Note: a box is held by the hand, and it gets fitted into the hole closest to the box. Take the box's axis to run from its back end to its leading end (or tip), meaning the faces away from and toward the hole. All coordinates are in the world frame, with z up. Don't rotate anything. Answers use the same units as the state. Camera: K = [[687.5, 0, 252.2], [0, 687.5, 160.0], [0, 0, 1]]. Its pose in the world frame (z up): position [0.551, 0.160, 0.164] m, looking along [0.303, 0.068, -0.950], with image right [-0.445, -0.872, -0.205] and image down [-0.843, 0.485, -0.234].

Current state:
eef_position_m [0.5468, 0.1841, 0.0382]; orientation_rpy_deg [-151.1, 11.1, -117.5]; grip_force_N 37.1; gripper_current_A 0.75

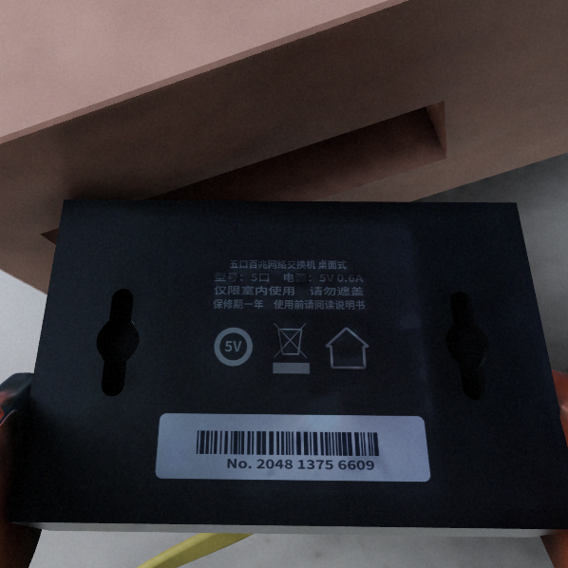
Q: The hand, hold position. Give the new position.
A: [0.5468, 0.1841, 0.0382]

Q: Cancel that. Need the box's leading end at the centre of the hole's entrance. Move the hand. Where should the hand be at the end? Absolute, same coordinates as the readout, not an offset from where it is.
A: [0.5576, 0.1879, 0.0334]
